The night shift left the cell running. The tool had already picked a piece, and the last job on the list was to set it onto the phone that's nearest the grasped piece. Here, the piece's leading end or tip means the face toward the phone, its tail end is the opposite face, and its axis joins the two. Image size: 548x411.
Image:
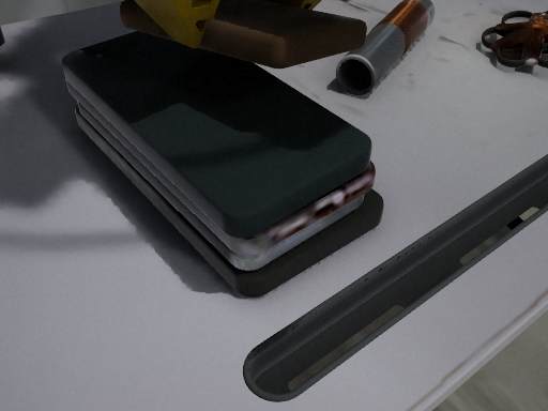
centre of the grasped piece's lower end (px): (241, 37)
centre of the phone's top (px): (201, 93)
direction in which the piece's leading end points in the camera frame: [-0.06, 0.88, 0.48]
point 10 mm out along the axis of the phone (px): (199, 73)
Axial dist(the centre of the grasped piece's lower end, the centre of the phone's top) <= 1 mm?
no
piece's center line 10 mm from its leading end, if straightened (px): (240, 16)
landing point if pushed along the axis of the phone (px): (242, 75)
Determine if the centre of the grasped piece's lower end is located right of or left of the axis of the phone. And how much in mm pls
19.2 mm right
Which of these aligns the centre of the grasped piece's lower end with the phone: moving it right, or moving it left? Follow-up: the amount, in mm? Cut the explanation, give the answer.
19.2 mm left
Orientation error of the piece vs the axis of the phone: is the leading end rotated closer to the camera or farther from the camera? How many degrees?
13° closer
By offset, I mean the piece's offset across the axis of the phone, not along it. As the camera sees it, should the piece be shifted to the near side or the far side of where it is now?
the near side
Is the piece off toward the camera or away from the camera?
away from the camera
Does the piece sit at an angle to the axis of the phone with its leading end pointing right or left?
left
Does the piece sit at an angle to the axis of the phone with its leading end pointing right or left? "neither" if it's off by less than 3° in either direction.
left
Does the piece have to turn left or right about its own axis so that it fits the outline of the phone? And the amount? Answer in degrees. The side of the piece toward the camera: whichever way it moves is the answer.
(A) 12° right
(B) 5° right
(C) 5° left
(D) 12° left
D
